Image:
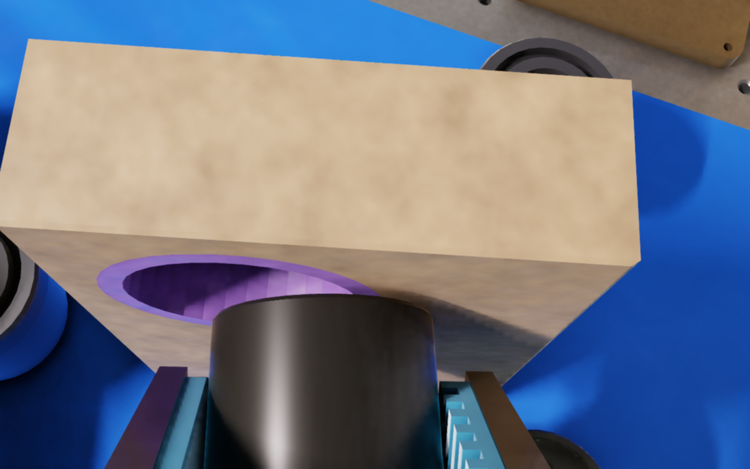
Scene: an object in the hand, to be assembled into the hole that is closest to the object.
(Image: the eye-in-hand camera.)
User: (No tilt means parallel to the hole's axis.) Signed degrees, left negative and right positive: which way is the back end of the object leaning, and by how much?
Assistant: +4.7°
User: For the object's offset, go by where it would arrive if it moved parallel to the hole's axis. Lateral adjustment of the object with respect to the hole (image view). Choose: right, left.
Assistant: Left
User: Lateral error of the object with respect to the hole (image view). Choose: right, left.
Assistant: Right
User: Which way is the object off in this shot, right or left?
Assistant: It's off to the right.
